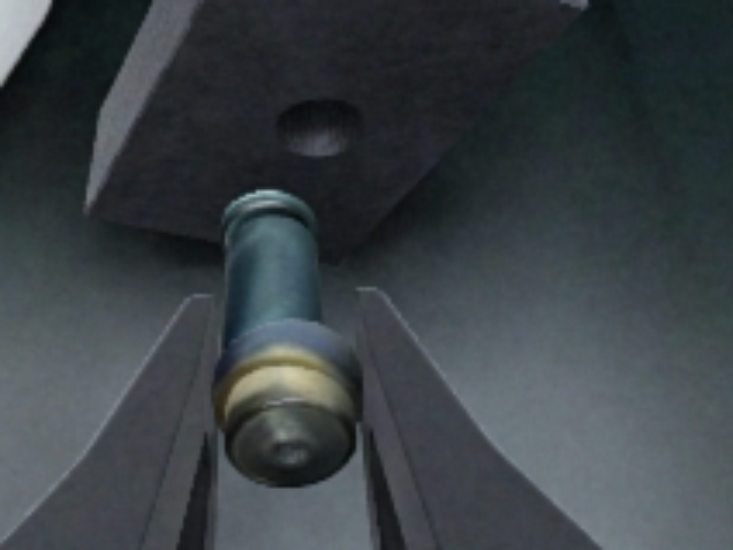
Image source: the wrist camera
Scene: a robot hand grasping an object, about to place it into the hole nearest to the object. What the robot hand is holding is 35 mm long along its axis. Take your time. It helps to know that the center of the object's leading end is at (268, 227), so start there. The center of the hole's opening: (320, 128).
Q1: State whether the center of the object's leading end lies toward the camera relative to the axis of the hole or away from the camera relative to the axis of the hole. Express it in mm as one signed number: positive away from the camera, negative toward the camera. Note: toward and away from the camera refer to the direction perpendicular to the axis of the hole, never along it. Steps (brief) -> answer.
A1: Leading end at (268, 227), hole at (320, 128)
Gap along the axis ≈ 22.2 mm
Pushed straight in, it lands at (264, 108)
Its miss has a component of 24.0 px toward the camera
Scale that way ≈ 3.63 px/mm
Offset = 24.0 / 3.63 = 6.6 mm
=> -6.6
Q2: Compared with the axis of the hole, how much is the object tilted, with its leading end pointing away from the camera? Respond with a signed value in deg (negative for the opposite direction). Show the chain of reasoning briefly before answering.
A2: If it were straight, the object would be seen about 59° from end-on
It's seen about 43° from end-on
Its back end leans 59 - 43 = 16° toward the camera, so its leading end points away from the camera
=> +16
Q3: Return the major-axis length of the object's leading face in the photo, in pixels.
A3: 96 px
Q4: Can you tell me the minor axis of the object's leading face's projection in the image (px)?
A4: 74 px
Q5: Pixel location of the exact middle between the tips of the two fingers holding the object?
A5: (286, 330)
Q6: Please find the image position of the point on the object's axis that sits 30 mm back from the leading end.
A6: (273, 413)
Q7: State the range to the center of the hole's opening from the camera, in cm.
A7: 14.5 cm
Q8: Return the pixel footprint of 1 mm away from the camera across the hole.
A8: 3.5
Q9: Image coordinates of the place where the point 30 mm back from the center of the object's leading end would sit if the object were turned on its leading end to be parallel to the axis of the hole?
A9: (275, 450)
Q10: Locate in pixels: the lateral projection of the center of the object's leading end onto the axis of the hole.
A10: (331, 246)
